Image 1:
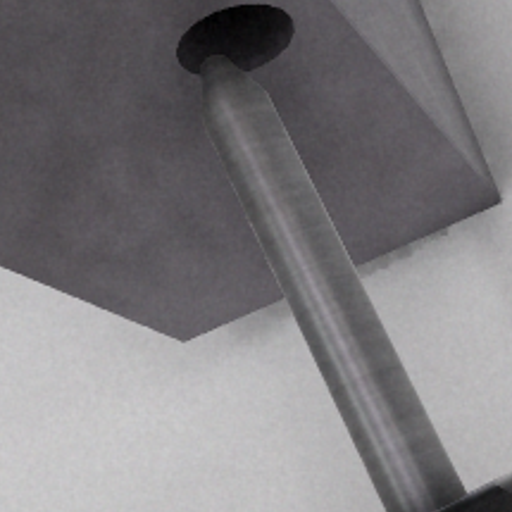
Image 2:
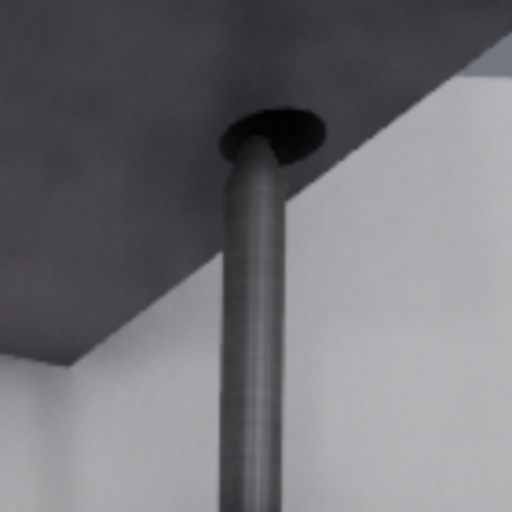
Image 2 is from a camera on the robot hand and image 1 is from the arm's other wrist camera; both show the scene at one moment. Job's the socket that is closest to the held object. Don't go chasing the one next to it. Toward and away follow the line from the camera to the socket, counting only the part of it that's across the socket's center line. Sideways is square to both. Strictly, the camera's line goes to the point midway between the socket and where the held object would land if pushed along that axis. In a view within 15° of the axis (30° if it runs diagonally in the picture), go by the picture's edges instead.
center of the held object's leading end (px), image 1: (211, 59)
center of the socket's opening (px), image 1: (236, 41)
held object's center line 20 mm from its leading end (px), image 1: (313, 269)
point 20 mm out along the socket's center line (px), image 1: (300, 251)
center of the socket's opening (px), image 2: (272, 139)
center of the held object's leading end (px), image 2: (255, 137)
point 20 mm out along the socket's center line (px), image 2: (281, 316)
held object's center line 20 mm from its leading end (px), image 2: (252, 333)
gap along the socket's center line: 0.8 mm
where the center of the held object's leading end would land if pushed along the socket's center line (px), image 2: (255, 131)
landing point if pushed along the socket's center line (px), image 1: (209, 51)
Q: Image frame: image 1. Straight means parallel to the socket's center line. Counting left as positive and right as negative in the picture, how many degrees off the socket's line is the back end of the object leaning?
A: -9°
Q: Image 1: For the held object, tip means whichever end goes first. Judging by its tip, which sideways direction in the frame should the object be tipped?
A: Right
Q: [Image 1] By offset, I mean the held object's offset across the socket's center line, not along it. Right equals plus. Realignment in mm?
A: 2.4 mm
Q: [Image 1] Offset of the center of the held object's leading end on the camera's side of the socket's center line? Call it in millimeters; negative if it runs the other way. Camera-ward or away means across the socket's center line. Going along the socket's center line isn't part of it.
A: -0.3
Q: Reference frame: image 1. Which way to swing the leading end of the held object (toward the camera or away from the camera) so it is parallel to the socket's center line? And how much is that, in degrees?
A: away, 10°
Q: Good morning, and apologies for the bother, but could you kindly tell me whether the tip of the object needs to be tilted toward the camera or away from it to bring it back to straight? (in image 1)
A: Away
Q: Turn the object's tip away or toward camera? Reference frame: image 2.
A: away
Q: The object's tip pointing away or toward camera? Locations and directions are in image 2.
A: toward
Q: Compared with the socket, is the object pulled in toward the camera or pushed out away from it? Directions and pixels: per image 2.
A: Pulled in
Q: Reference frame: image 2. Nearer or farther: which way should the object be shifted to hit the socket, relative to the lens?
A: Farther
